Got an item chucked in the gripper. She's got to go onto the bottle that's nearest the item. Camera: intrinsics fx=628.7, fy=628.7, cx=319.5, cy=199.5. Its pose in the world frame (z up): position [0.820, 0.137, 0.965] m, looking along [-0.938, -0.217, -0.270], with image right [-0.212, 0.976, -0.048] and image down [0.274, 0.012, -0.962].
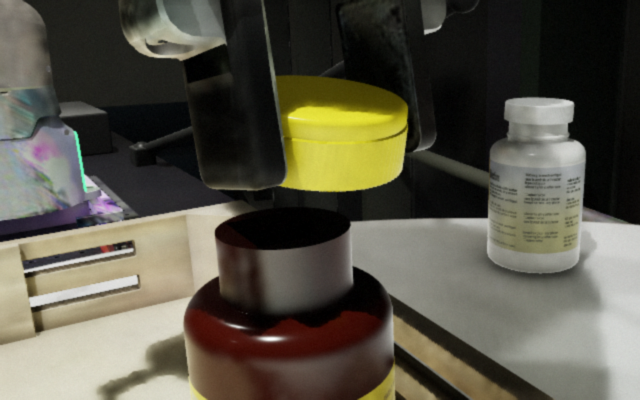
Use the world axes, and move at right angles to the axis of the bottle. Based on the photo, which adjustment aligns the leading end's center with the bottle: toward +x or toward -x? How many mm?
+x, 0.1 mm
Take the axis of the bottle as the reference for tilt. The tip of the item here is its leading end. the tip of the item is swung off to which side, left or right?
left
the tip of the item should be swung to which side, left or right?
right
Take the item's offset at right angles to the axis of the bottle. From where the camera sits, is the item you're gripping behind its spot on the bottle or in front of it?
In front
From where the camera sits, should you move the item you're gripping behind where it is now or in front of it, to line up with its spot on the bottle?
Behind
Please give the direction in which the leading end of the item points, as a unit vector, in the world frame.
[-0.10, -0.15, -0.98]
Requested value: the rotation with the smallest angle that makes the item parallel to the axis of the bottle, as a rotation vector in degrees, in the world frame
[9, -6, 0]
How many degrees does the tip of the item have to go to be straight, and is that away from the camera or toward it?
8°, toward the camera
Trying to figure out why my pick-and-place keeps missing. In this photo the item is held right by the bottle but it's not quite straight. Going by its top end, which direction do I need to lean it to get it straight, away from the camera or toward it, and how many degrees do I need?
Away from the camera, 8°
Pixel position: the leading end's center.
(313, 157)
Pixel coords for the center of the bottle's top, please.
(282, 226)
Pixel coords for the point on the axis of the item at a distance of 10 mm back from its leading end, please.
(317, 114)
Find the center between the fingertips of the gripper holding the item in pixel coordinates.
(328, 170)
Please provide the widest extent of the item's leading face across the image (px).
179 px
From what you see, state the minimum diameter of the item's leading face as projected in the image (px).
60 px
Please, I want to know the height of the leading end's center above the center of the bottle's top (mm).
16.5 mm
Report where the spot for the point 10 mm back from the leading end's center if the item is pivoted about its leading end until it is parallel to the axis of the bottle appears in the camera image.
(311, 113)
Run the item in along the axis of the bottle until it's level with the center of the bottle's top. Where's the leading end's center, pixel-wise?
(317, 226)
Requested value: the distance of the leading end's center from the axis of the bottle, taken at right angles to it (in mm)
8.3 mm
